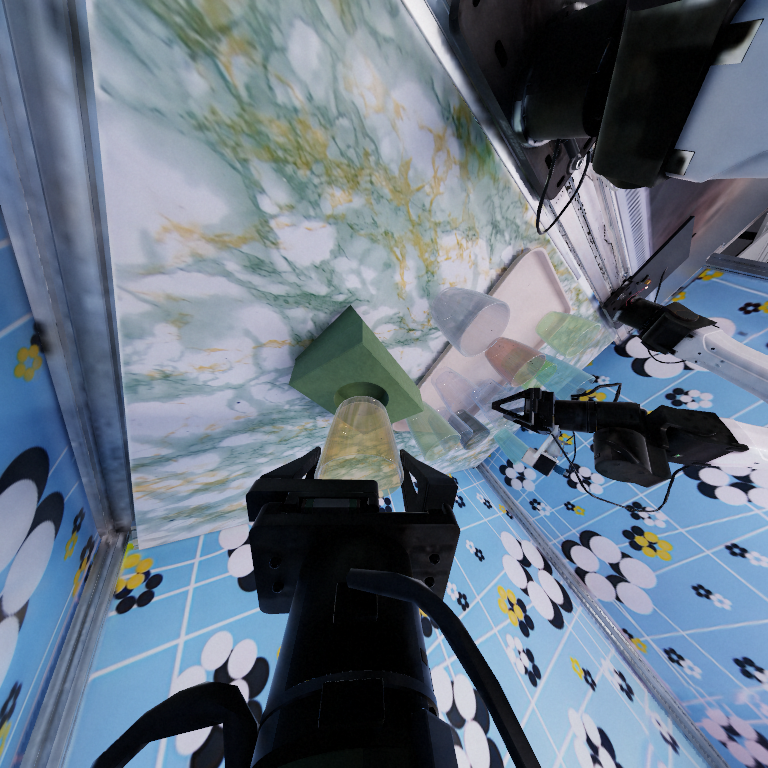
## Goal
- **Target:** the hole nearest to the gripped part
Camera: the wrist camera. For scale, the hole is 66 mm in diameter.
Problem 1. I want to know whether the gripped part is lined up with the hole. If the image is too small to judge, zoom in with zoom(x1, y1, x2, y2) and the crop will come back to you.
zoom(240, 350, 450, 560)
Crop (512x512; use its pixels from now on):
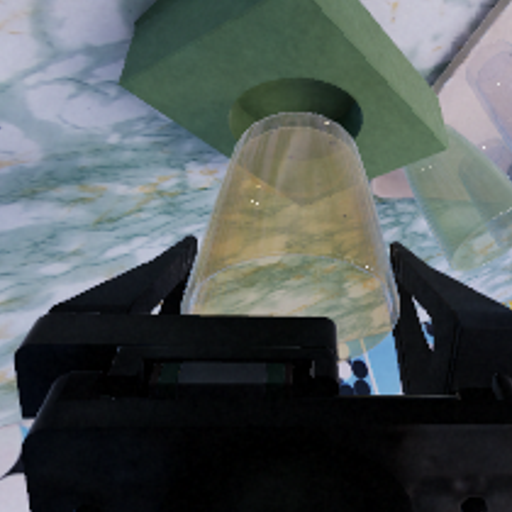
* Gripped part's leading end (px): (296, 155)
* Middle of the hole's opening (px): (296, 123)
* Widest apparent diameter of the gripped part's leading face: 120 px
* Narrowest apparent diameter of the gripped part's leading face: 86 px
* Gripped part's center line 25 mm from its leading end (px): (295, 197)
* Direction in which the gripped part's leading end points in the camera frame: [-0.07, -0.60, 0.80]
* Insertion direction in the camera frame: [-0.06, -0.74, 0.67]
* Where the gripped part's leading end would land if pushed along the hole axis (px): (296, 114)
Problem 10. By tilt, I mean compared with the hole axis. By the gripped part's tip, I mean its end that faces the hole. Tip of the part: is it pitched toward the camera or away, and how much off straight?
Away, 10.5°
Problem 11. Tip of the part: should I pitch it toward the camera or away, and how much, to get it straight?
Toward, 10.5°
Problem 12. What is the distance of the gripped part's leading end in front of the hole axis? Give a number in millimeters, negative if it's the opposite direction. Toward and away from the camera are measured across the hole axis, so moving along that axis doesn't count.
6.6
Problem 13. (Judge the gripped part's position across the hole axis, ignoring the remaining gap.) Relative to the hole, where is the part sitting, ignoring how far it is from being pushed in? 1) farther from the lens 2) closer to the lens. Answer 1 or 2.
2
